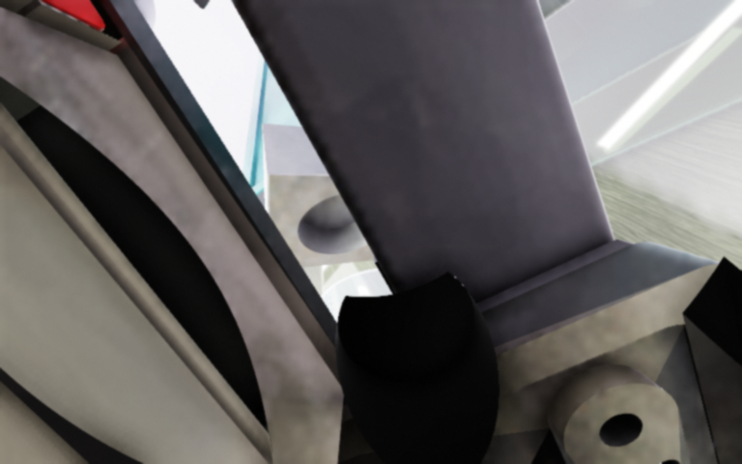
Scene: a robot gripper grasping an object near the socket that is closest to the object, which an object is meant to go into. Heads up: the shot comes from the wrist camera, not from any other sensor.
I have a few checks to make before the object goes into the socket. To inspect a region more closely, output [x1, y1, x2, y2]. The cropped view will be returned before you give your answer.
[240, 170, 440, 370]
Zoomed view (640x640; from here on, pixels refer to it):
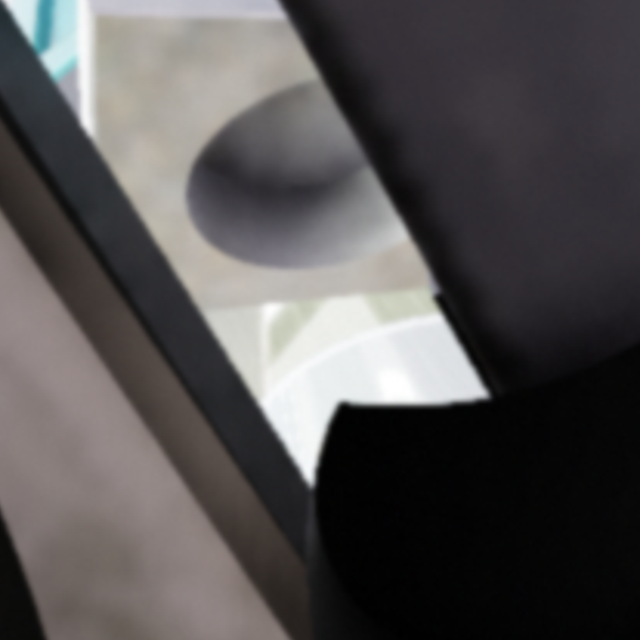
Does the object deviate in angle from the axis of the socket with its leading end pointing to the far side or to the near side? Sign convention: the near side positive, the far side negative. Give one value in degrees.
-1
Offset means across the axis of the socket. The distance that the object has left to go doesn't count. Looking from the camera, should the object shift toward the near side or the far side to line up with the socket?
Near side
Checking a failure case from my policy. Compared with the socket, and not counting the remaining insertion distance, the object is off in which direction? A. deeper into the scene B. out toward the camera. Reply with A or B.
A
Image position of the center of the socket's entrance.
[336, 182]
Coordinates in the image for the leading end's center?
[399, 397]
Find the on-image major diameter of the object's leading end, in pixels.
300 px
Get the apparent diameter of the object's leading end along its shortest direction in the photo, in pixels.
131 px
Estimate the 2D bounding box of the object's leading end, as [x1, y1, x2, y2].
[250, 311, 539, 467]
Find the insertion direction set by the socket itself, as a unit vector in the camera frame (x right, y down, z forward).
[-0.28, -0.76, 0.58]
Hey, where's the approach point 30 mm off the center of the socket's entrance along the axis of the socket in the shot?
[392, 368]
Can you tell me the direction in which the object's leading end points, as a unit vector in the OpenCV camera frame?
[-0.28, -0.75, 0.60]
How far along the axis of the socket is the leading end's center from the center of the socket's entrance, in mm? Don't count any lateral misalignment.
30.0 mm
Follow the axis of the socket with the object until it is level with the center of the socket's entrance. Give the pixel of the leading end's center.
[345, 217]
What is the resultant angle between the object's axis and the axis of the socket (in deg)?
1 degree
